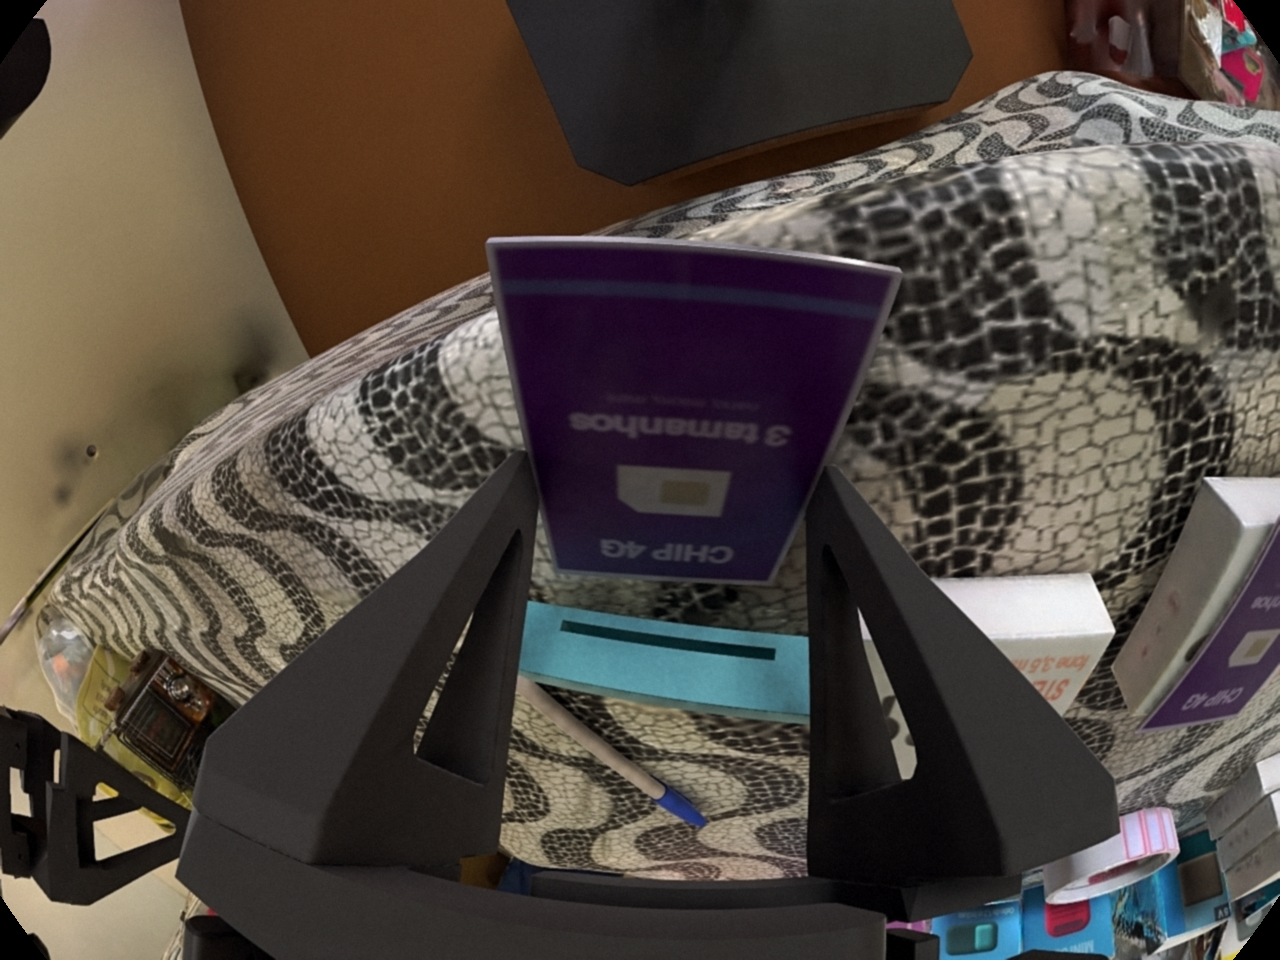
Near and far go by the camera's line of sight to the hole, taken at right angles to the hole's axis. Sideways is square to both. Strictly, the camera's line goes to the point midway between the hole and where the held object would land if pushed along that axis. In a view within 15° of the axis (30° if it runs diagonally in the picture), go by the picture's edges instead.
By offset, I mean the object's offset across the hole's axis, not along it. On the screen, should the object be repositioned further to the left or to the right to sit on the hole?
It should be repositioned further to the left.
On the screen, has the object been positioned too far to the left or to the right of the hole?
It has been positioned too far to the right.
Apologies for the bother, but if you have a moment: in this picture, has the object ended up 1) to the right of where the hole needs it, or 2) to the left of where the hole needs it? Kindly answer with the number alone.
1
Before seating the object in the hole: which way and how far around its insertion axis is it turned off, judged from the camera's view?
counterclockwise 8°
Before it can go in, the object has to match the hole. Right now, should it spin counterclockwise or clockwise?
clockwise
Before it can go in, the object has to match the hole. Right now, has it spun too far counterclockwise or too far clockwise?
counterclockwise
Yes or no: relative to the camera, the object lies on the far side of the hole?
Yes
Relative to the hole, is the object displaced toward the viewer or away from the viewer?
Away from the viewer
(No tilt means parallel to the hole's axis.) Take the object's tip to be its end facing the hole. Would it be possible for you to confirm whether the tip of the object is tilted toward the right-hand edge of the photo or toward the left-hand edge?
It is tilted toward the left-hand edge.
